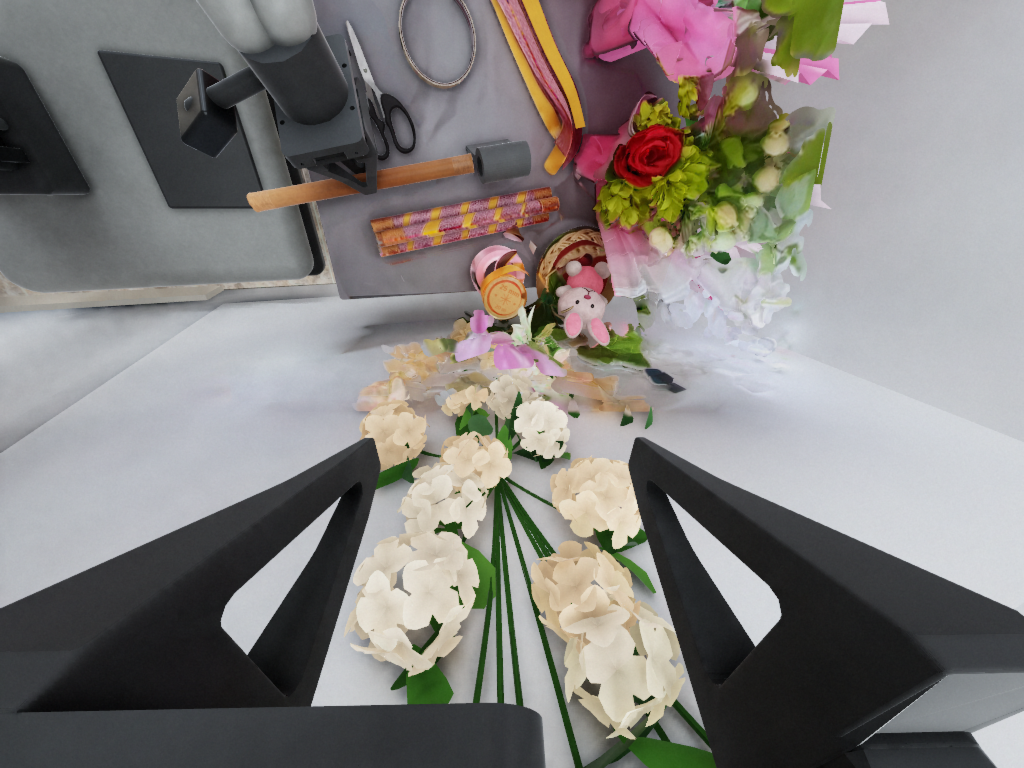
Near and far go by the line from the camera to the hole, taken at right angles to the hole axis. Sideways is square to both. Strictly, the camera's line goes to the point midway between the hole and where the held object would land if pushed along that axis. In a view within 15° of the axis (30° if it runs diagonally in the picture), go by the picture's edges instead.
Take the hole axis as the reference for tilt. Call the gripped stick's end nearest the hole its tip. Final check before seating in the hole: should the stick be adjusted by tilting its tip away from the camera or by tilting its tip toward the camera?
It should be adjusted by tilting its tip 9° away from the camera.
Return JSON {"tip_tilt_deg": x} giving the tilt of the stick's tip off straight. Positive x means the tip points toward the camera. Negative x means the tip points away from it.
{"tip_tilt_deg": 9}
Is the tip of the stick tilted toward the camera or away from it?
toward
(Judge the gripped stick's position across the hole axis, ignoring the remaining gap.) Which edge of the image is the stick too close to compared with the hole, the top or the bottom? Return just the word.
top
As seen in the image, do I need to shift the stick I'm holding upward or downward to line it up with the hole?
downward
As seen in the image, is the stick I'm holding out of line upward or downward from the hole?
upward
